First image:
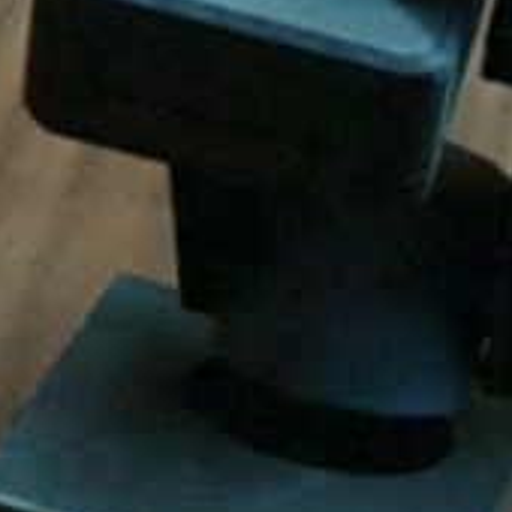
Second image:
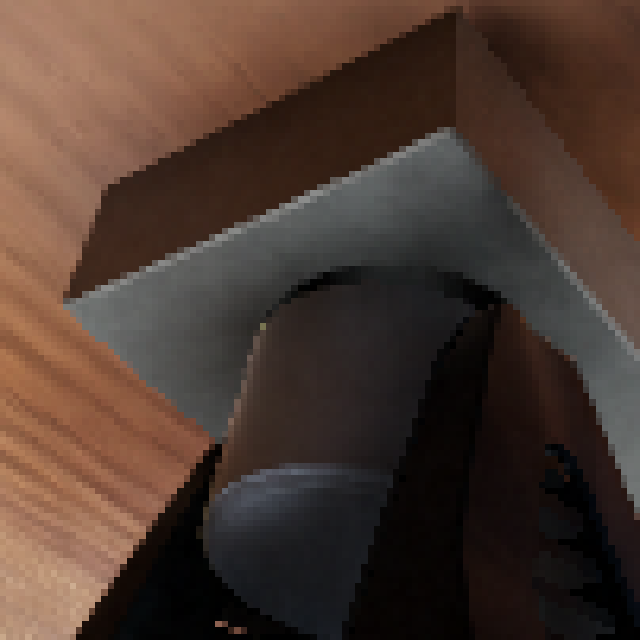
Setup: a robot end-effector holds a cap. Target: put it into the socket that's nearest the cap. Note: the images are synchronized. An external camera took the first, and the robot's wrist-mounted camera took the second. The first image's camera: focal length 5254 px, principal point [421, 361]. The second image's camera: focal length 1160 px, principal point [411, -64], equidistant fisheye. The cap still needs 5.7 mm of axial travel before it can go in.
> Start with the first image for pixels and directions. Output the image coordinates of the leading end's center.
[339, 365]

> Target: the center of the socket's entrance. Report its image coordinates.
[319, 412]

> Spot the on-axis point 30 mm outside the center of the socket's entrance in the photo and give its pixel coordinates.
[375, 179]

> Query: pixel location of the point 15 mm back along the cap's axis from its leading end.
[367, 246]

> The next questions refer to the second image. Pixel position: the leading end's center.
[390, 385]

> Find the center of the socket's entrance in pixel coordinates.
[398, 359]

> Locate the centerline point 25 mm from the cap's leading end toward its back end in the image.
[357, 564]

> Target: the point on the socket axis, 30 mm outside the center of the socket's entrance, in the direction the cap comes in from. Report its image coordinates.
[379, 579]

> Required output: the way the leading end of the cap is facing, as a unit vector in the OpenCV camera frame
[0.12, -0.42, 0.90]

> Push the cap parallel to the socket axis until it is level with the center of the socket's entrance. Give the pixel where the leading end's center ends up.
[394, 348]

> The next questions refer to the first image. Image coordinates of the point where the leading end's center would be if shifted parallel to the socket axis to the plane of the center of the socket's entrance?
[329, 408]

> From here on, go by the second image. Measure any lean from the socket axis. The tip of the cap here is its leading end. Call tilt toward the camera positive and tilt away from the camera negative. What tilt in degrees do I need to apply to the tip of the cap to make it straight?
+4°

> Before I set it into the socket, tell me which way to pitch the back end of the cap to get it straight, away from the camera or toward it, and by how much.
Away from the camera by 4°

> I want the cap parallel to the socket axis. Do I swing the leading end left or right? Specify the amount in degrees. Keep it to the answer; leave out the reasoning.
left, 4°

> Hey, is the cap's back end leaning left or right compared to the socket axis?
left

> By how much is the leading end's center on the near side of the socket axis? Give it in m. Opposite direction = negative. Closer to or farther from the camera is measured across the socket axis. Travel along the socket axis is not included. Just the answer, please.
+0.002
